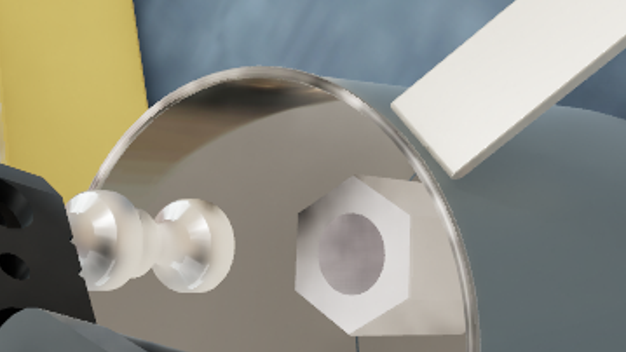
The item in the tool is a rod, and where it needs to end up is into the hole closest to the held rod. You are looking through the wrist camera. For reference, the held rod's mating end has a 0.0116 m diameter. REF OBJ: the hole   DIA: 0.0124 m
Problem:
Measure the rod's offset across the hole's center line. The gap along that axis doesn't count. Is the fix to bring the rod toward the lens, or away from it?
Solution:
Away from the lens, 9.3 mm.

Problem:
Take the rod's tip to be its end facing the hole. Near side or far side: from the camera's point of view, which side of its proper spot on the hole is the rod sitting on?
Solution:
Near side

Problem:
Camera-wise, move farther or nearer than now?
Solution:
Farther
